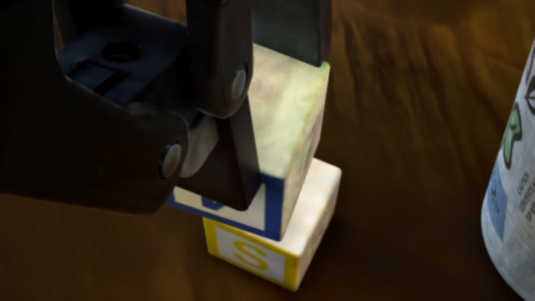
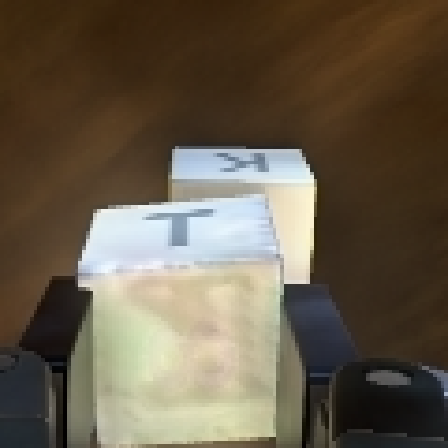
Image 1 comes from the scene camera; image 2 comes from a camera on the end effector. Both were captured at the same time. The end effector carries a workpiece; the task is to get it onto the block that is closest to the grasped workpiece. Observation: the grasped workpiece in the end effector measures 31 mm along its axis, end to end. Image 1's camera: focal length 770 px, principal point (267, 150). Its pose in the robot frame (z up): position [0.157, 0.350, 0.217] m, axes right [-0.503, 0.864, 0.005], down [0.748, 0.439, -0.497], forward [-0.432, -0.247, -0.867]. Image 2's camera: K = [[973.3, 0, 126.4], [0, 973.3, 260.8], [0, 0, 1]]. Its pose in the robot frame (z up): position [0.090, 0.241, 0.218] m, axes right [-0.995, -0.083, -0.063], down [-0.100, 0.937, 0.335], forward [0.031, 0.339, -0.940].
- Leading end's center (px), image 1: (242, 170)
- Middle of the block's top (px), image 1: (273, 190)
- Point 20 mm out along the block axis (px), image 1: (273, 154)
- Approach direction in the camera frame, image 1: [0.00, 0.50, 0.87]
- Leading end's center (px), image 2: (186, 280)
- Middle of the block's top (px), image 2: (239, 249)
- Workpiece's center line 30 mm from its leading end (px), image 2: (186, 352)
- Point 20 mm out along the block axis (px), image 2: (244, 284)
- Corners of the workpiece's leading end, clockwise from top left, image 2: (93, 208), (266, 192), (276, 350), (112, 362)
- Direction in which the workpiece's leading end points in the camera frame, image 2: [0.06, -0.34, 0.94]
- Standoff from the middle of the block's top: 27 mm
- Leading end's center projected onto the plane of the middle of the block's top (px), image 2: (187, 233)
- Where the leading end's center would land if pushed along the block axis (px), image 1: (245, 218)

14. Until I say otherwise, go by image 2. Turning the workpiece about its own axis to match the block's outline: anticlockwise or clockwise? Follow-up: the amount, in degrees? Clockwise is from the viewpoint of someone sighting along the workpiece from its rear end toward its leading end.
Clockwise, 6°

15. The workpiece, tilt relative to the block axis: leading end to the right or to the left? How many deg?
0°

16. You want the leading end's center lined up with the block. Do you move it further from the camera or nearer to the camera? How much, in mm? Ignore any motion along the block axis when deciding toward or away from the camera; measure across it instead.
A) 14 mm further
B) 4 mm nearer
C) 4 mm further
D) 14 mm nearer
C

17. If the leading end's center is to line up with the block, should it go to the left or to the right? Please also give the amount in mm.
Right, 10 mm

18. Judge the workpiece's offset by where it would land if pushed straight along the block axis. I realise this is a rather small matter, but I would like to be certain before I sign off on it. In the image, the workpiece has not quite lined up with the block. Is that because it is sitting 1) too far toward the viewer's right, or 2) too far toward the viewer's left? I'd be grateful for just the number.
2
